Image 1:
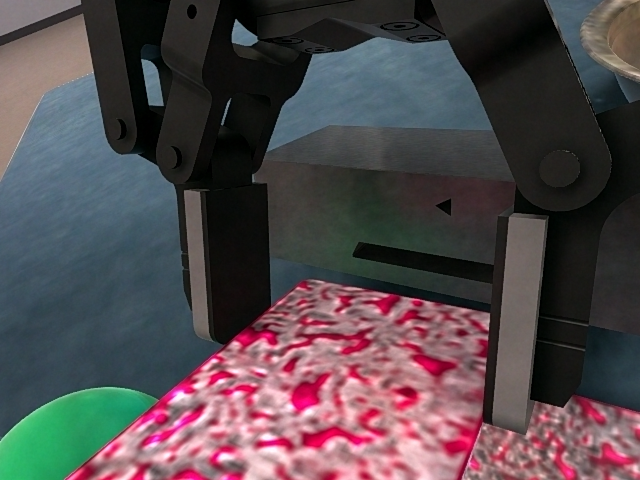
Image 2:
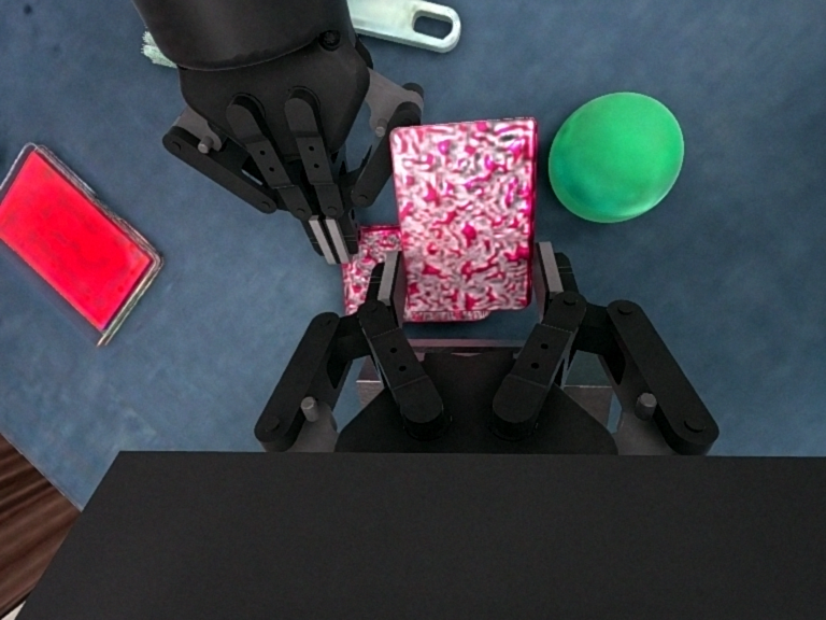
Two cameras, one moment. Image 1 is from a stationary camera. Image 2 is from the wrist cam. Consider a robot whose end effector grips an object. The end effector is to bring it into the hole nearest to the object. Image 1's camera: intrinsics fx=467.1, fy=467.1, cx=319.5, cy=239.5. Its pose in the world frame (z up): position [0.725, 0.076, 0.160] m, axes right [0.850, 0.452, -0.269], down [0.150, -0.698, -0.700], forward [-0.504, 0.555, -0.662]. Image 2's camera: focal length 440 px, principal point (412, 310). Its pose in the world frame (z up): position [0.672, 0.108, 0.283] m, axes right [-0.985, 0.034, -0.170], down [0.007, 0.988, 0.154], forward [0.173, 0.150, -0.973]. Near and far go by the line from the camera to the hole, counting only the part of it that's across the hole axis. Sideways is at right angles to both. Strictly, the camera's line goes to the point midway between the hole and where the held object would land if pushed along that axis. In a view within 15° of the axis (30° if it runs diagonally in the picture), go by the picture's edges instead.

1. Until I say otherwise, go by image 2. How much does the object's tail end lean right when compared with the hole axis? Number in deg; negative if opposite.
0

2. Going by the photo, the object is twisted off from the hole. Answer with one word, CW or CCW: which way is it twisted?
CCW

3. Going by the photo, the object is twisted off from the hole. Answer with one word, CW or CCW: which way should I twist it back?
CW

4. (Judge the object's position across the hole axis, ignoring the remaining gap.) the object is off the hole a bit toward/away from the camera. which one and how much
toward, 1.7 mm

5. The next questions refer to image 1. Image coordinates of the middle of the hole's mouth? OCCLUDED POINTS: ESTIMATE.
(444, 265)

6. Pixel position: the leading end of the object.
(397, 300)

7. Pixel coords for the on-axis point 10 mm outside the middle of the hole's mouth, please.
(432, 281)

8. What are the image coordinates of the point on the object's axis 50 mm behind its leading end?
(290, 434)

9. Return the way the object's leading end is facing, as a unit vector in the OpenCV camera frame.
[0.52, -0.39, 0.76]

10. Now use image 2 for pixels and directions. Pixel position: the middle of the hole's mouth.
(463, 349)

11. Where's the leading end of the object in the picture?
(469, 310)

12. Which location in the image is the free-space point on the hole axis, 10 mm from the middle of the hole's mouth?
(462, 334)

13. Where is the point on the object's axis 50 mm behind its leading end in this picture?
(466, 214)

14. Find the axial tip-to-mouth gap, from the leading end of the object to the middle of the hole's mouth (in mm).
25.2 mm

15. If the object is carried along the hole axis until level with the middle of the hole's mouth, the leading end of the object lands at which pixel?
(471, 351)

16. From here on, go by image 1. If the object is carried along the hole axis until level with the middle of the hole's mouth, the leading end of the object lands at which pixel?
(429, 258)
